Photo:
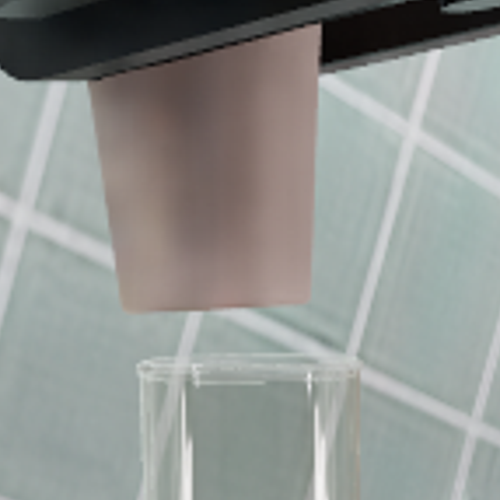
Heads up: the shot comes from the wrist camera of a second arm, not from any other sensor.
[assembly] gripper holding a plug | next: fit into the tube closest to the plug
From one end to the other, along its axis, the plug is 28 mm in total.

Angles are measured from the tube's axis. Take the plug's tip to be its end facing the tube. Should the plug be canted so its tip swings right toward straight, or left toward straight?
Left

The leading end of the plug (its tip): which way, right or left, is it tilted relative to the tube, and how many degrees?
Right, 2.4°

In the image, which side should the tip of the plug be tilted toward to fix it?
Left

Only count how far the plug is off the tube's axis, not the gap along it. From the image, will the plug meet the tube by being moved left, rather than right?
No
